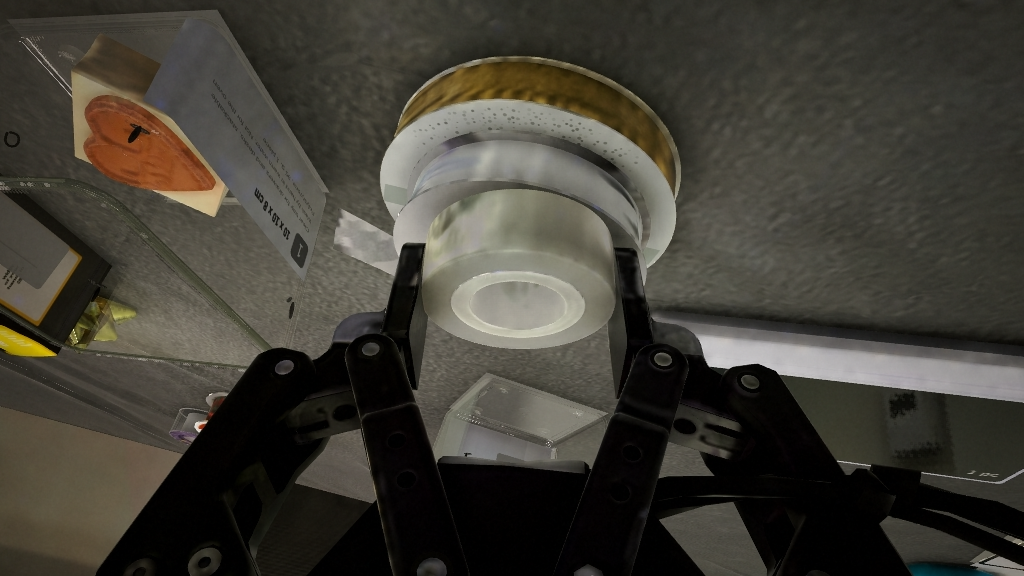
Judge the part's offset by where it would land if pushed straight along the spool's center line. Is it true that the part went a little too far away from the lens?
No

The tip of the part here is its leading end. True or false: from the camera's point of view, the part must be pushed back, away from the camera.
True

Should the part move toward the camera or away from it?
away

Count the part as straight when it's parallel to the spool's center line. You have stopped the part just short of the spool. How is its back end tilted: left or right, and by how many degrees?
Right, 8.8°

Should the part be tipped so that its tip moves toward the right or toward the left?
Its tip should move toward the right.

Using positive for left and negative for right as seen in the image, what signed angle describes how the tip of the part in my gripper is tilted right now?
8.8°

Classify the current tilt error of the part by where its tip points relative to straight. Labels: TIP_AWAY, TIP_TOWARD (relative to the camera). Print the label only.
TIP_AWAY
